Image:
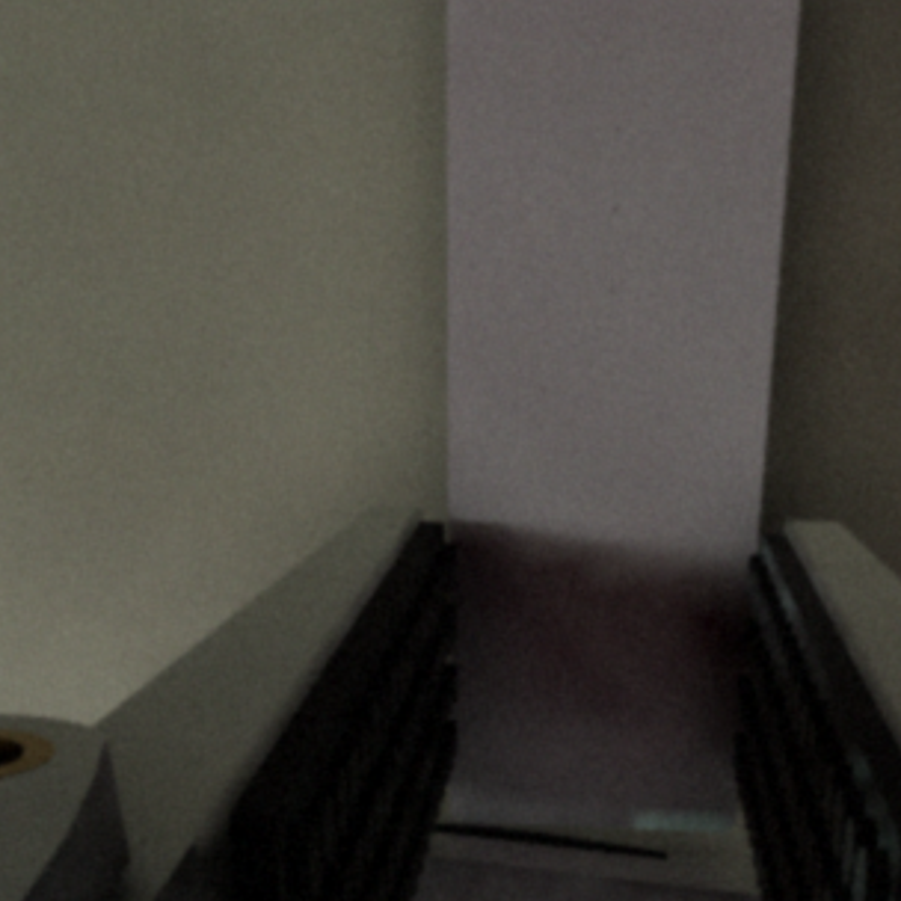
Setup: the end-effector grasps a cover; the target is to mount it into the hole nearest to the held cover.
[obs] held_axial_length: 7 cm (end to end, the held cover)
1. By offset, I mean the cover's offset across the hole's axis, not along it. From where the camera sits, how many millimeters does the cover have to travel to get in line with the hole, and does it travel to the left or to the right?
6.3 mm, to the left

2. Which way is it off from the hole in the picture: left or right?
Right

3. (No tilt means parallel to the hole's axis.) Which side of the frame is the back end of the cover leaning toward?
Left

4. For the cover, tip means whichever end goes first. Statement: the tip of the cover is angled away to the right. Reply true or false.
true

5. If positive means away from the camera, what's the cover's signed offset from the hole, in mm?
+3.1 mm

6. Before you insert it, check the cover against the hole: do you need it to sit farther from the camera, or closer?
Closer

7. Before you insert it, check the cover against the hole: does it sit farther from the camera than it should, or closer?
Farther
